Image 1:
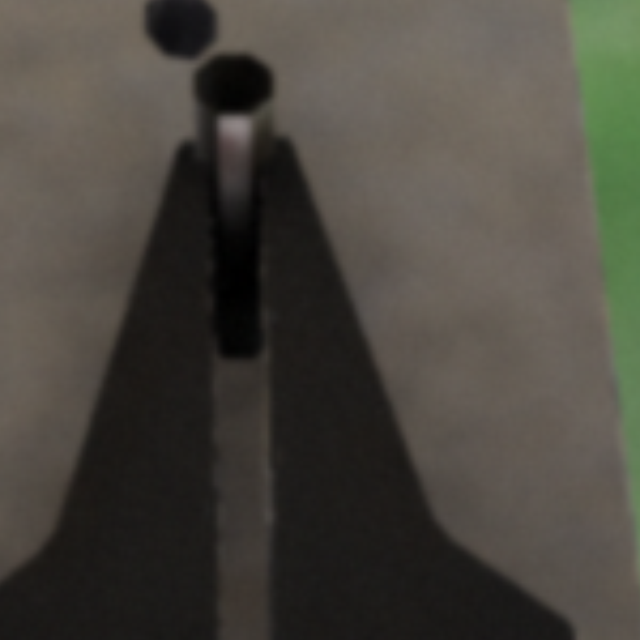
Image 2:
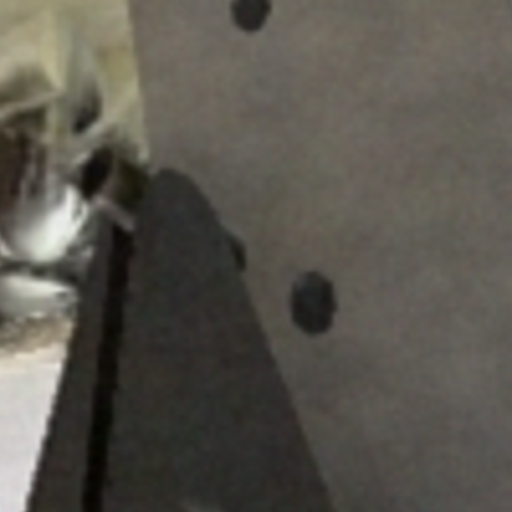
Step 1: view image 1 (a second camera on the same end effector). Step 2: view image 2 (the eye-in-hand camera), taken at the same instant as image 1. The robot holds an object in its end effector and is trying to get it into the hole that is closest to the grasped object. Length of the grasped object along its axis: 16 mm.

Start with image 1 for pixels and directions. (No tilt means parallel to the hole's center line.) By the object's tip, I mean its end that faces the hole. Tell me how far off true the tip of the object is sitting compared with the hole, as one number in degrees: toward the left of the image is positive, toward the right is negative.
-16°
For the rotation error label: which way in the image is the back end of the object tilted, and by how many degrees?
Left, 16°
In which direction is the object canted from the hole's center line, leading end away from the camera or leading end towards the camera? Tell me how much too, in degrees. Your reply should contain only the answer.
towards, 12°
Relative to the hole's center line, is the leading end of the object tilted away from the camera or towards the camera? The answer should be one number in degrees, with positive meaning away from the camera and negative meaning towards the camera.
-12
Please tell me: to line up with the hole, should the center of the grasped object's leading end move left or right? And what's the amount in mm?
left, 0.1 mm
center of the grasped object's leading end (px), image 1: [237, 326]
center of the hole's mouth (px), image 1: [179, 473]
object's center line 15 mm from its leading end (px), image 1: [233, 106]
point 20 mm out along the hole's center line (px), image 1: [247, 292]
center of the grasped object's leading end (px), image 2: [229, 261]
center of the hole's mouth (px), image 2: [312, 303]
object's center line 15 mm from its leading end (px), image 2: [107, 180]
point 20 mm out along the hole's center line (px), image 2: [208, 251]
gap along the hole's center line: 16.6 mm
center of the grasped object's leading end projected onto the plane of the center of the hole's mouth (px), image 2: [313, 303]
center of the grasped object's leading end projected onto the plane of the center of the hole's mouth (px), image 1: [181, 474]
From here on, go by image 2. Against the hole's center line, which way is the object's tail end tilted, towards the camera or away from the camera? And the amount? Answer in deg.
away, 19°
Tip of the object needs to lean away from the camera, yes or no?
Yes
